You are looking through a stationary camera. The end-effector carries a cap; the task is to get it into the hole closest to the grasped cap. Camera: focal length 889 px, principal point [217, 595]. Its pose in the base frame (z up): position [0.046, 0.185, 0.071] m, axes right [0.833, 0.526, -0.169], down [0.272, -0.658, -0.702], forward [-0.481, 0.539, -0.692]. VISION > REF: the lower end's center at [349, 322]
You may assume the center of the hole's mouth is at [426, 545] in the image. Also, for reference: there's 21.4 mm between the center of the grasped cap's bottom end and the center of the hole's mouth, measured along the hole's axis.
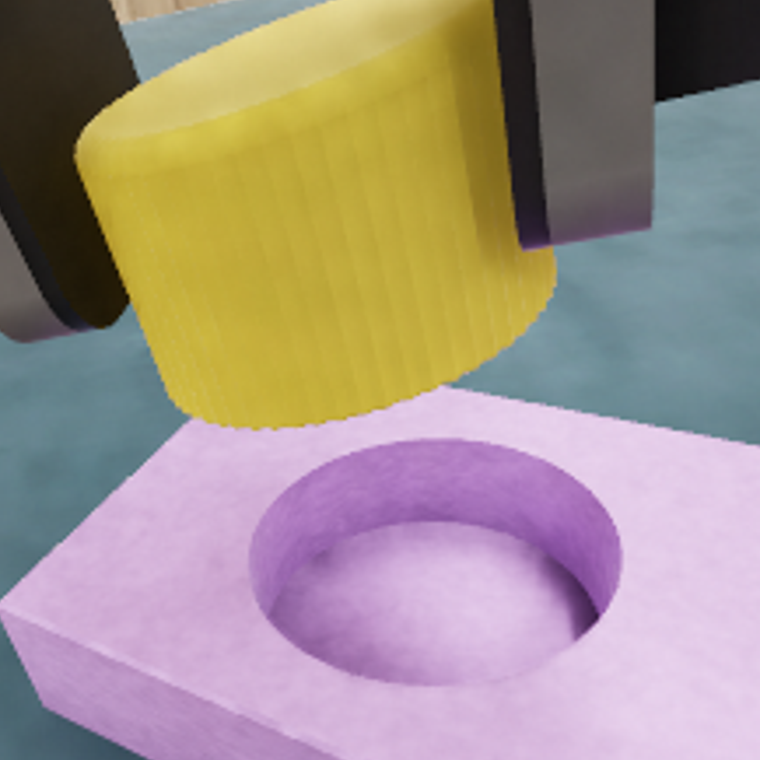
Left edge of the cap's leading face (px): [169, 369]
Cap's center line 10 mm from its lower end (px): [315, 189]
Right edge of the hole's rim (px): [619, 535]
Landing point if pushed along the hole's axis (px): [364, 534]
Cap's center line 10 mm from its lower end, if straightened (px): [339, 187]

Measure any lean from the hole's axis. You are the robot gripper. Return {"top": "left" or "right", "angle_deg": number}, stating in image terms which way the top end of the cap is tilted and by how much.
{"top": "left", "angle_deg": 10}

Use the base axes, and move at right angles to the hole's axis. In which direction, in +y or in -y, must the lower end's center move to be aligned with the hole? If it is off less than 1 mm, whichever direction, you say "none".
none

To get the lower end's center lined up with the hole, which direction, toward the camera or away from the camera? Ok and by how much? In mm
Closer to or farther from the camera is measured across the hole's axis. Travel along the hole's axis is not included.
1.9 mm toward

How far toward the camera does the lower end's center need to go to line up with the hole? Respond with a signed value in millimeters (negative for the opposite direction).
+1.9

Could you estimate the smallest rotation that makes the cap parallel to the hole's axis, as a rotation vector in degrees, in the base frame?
[-1, 10, 0]

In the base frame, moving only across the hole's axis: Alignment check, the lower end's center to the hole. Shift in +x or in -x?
+x

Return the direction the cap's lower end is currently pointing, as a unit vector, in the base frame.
[0.18, 0.01, -0.98]

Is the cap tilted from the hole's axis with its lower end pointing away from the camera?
No

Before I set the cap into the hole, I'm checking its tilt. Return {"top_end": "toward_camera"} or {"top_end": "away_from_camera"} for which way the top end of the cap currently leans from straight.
{"top_end": "away_from_camera"}

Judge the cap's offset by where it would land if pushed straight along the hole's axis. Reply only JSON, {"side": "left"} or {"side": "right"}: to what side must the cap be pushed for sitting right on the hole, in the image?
{"side": "right"}

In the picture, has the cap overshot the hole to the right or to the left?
It has overshot to the left.
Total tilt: 11°
